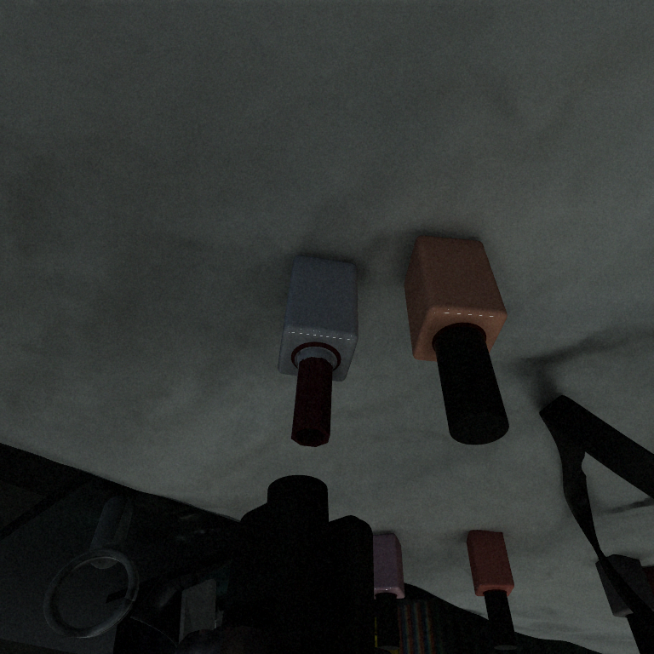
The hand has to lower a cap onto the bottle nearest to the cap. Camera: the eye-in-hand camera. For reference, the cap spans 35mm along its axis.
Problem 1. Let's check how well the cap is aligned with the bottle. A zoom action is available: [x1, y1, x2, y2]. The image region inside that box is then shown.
[240, 380, 380, 520]
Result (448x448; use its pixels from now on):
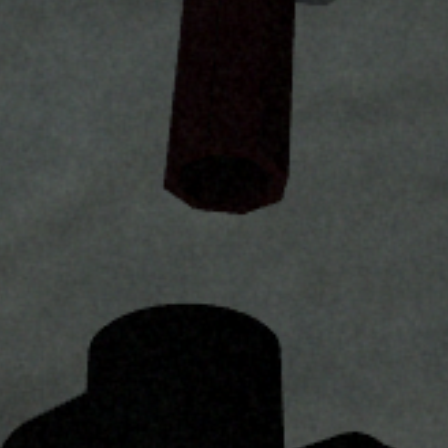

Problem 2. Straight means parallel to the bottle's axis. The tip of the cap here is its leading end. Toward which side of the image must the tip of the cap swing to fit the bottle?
Right

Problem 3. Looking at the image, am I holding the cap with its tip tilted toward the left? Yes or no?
Yes

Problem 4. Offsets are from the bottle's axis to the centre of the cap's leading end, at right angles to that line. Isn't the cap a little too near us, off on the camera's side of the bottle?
Yes

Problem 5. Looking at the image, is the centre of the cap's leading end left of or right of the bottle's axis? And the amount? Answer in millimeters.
Left, 2.6 mm

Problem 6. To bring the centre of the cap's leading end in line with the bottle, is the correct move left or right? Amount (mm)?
Right, 2.6 mm

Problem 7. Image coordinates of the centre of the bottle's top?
(226, 181)

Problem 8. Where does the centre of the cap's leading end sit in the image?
(184, 349)

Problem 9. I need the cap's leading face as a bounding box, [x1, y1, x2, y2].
[88, 301, 280, 393]

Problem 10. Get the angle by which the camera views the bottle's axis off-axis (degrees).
58.8°

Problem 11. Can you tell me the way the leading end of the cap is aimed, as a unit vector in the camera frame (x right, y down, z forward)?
[-0.04, -0.69, 0.73]

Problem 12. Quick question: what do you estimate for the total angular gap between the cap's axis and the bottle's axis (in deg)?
4.6°
